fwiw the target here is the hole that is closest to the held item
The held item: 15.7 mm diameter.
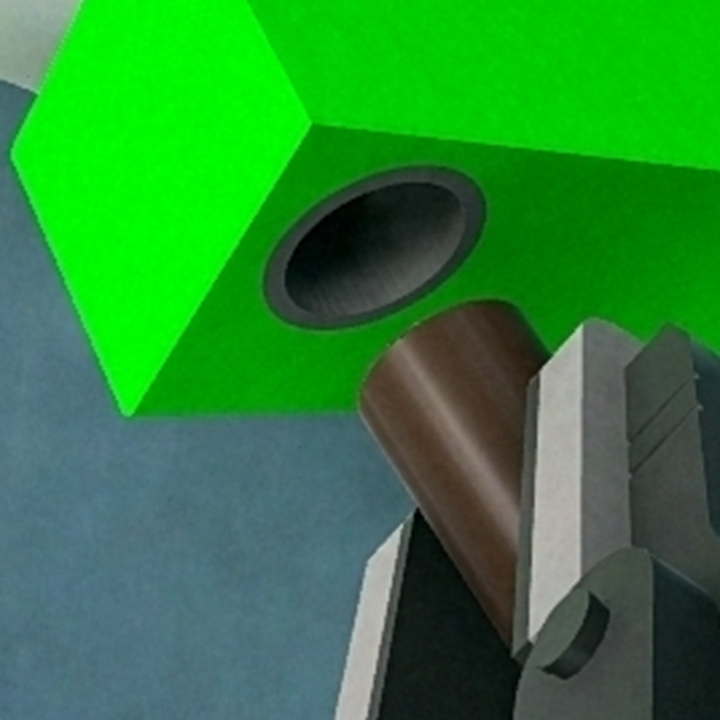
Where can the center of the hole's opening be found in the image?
(376, 251)

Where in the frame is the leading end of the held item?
(442, 364)

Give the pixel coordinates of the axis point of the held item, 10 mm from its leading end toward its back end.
(502, 457)

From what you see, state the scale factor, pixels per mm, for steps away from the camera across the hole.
6.6

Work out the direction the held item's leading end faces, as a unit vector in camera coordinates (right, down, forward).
[-0.50, -0.77, 0.40]

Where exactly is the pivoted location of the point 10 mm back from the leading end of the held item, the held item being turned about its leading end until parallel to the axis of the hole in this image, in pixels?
(494, 462)

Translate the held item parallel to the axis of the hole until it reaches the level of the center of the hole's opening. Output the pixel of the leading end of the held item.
(377, 243)

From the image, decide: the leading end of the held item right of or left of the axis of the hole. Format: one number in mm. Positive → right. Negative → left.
0.4

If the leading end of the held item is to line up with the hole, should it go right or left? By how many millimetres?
Left, 0.4 mm

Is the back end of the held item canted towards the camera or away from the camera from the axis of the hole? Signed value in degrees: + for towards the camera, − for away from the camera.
0

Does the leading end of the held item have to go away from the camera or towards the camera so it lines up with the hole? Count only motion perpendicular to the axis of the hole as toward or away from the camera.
Away

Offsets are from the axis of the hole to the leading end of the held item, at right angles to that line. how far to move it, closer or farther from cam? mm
farther, 1.0 mm

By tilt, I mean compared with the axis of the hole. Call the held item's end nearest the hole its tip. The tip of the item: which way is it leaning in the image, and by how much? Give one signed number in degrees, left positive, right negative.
4°
